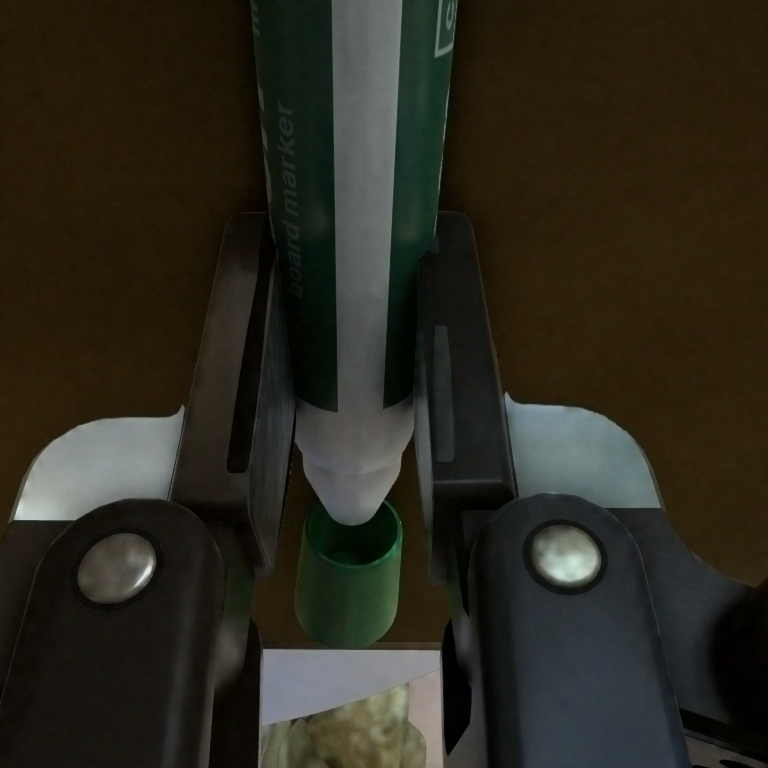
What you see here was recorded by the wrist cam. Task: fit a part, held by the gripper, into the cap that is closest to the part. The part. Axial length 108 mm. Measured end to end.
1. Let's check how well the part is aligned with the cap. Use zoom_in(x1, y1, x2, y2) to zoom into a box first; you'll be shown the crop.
zoom_in(170, 320, 540, 690)
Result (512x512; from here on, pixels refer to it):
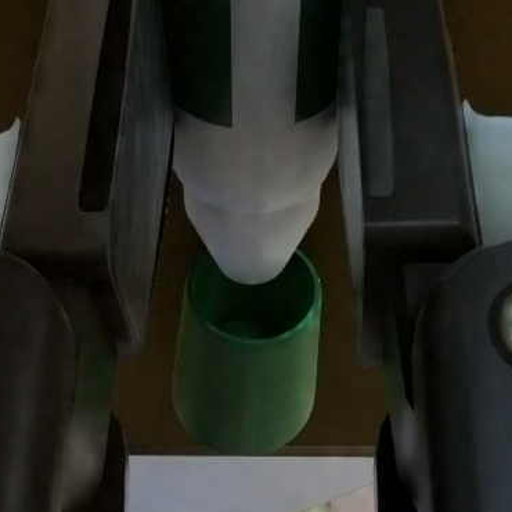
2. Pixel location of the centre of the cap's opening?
(254, 285)
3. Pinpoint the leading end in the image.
(251, 255)
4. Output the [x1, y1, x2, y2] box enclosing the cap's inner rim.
[191, 237, 315, 339]
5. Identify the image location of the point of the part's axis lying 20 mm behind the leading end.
(252, 128)
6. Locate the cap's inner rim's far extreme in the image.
(258, 237)
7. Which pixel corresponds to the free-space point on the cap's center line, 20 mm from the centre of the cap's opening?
(266, 168)
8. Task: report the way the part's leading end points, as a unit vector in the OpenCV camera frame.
[-0.04, 0.76, 0.65]
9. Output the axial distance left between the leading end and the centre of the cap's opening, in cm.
0.54
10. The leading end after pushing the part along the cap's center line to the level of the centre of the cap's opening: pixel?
(249, 284)
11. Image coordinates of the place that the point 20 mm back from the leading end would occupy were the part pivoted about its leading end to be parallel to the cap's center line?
(264, 128)
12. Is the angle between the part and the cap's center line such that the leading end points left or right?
Right
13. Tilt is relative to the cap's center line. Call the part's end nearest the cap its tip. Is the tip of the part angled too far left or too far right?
Too far right
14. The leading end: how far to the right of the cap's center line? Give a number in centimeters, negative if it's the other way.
-0.06
